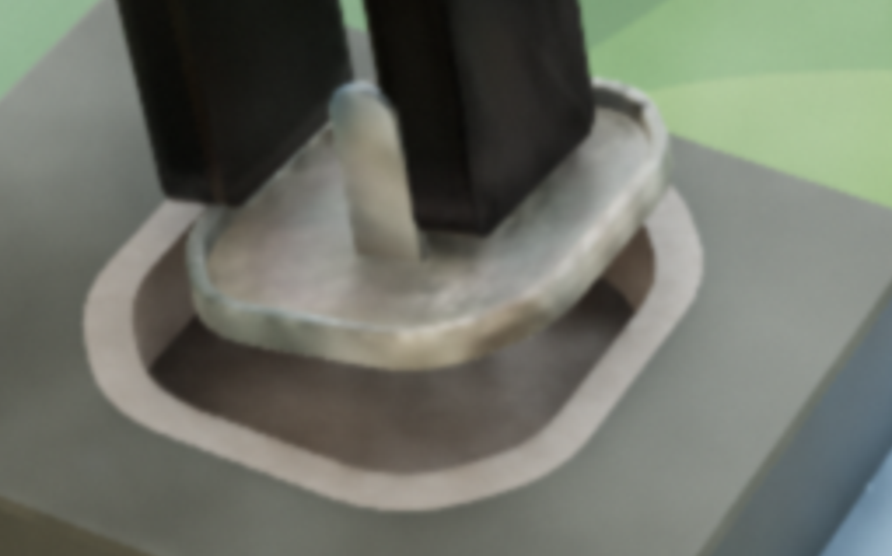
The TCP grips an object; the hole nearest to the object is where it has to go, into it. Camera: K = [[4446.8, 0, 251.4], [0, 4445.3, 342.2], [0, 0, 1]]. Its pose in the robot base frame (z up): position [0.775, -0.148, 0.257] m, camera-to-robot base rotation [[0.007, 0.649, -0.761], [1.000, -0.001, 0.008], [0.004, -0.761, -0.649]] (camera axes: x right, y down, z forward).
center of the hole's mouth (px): (395,286)
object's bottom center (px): (433,227)
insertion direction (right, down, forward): [0.00, 0.76, 0.65]
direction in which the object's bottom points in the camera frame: [0.18, 0.83, 0.53]
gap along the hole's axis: 4 mm
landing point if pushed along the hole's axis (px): (431,270)

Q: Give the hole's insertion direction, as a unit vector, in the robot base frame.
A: [0.00, 0.00, -1.00]

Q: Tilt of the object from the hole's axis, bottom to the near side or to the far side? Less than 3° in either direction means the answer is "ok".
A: near side

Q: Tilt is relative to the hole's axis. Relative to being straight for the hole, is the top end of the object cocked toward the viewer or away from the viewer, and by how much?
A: Away from the viewer, 7.0°

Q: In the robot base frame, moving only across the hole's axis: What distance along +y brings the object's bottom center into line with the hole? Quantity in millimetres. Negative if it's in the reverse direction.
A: -3

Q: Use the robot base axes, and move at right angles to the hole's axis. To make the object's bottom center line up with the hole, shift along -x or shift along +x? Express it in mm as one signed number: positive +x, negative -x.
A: 2

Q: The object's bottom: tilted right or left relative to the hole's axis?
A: right

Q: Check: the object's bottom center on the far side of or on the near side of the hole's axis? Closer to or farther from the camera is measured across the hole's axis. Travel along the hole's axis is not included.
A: far side

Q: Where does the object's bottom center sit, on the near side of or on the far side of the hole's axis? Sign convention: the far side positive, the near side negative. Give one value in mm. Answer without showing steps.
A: 2

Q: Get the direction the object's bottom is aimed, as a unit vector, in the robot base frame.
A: [0.13, 0.18, -0.97]
